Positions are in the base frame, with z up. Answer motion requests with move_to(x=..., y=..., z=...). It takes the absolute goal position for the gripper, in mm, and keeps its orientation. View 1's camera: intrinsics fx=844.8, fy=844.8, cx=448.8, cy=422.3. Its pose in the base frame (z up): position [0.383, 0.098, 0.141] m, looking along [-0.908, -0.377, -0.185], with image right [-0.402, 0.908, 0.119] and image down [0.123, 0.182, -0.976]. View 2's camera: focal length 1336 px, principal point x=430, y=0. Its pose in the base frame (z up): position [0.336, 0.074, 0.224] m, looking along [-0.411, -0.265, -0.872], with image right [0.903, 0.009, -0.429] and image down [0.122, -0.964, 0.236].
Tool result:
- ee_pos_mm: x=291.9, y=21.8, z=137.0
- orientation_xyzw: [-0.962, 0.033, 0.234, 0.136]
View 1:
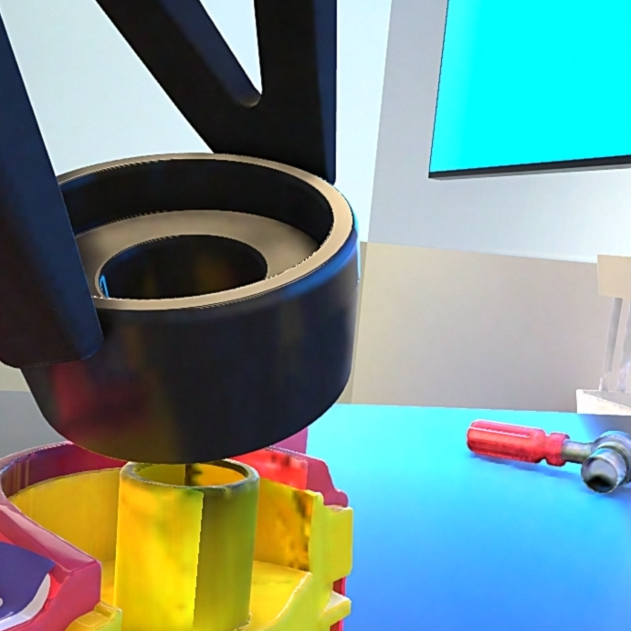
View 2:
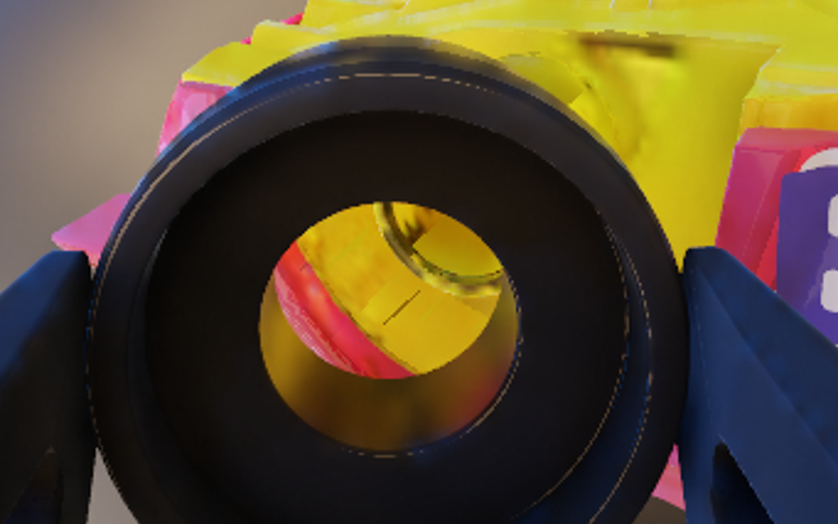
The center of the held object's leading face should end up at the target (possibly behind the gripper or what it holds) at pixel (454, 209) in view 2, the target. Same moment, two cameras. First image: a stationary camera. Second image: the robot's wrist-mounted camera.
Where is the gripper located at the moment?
x=291.9, y=21.8, z=137.0
